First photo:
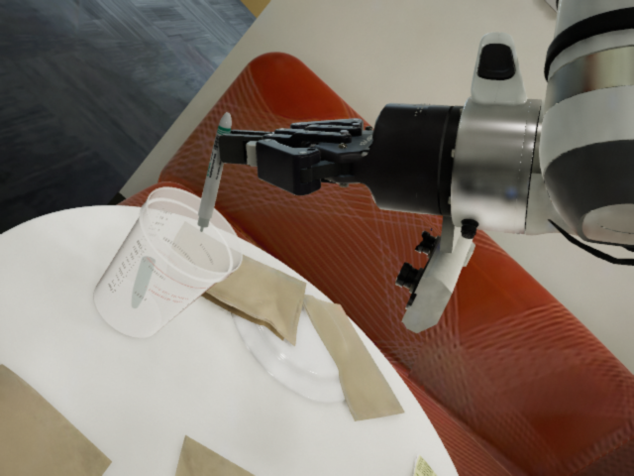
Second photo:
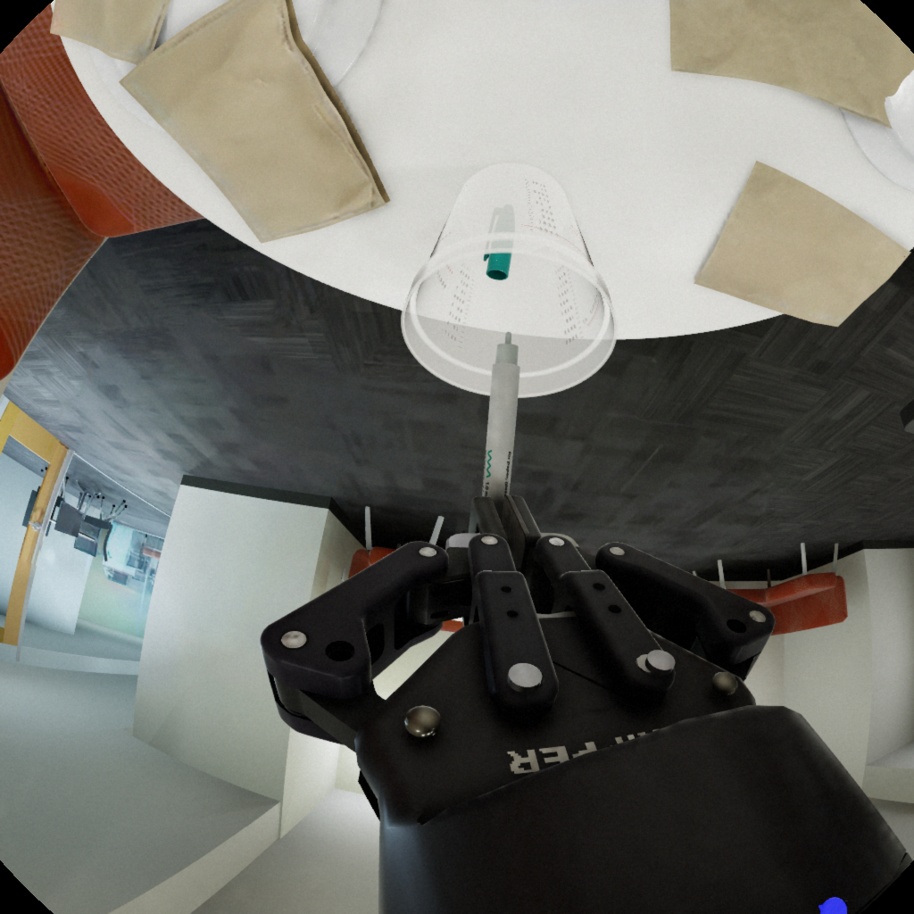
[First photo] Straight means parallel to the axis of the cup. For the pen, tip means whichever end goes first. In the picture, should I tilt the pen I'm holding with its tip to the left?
Yes

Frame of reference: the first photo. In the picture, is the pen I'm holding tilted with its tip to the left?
No

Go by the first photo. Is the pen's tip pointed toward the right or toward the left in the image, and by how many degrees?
Toward the right, 25.2°

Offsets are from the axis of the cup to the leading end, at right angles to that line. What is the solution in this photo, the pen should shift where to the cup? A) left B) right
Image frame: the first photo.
A

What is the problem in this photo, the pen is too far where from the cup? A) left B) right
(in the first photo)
B
